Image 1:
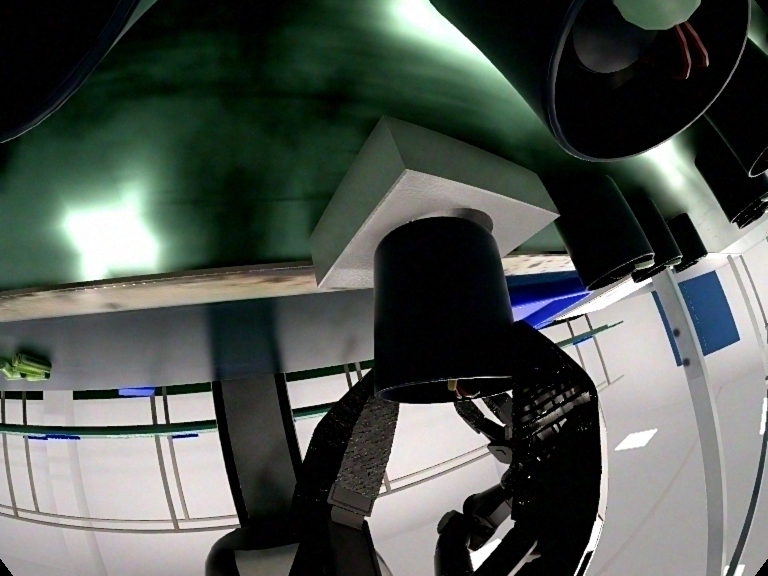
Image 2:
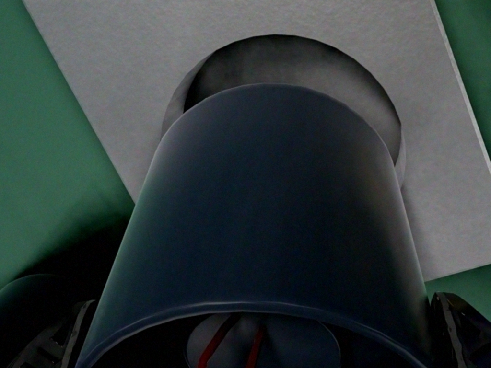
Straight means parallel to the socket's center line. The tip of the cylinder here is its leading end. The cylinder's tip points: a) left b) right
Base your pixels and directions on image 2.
a

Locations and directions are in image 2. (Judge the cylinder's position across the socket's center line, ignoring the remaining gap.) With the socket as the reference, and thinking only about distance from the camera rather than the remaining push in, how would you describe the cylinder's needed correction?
Closer to the camera

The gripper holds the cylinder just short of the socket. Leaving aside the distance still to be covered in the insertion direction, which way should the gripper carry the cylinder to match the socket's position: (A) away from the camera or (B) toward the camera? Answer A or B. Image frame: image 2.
B

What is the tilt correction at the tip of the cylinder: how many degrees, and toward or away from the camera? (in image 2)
10° away from the camera
